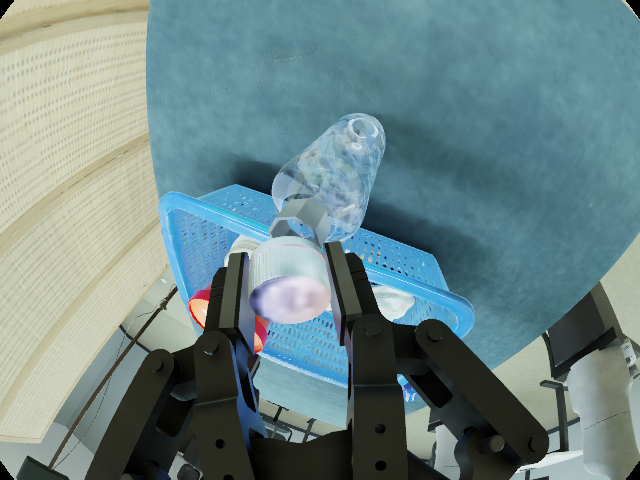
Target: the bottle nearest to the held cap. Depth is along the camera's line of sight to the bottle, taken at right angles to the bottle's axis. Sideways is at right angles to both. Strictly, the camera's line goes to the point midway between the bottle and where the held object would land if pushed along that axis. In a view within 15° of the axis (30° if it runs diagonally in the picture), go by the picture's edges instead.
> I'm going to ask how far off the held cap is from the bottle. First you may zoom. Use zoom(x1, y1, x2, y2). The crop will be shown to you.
zoom(220, 180, 370, 330)
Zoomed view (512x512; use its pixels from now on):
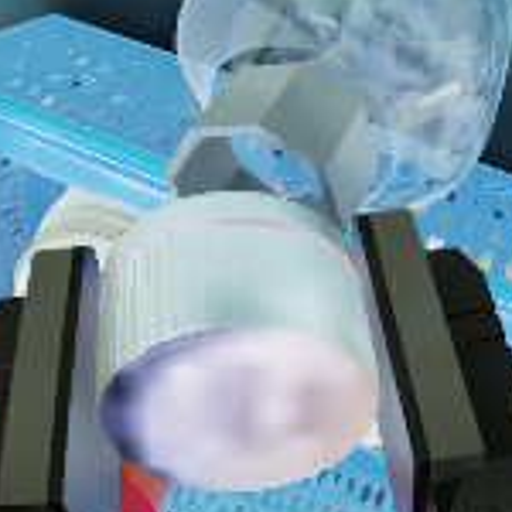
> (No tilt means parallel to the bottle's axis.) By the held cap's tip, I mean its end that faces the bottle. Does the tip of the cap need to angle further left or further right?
Further right
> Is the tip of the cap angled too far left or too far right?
Too far left
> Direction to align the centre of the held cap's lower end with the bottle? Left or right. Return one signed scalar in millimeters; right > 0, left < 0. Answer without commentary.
-3.5
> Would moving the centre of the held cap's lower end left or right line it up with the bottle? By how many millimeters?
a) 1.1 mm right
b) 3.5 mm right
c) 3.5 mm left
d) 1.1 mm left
c
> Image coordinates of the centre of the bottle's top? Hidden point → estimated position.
[251, 204]
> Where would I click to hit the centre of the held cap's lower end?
[230, 290]
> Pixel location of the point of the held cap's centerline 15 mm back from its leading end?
[236, 385]
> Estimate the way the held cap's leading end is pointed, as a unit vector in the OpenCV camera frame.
[-0.13, -0.65, 0.75]
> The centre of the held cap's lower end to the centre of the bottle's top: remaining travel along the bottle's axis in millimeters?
16.0 mm
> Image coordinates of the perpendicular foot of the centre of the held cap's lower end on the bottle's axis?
[203, 280]
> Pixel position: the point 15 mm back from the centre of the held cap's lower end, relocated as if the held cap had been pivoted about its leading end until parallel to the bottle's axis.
[179, 377]
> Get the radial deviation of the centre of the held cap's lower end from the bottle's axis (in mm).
3.7
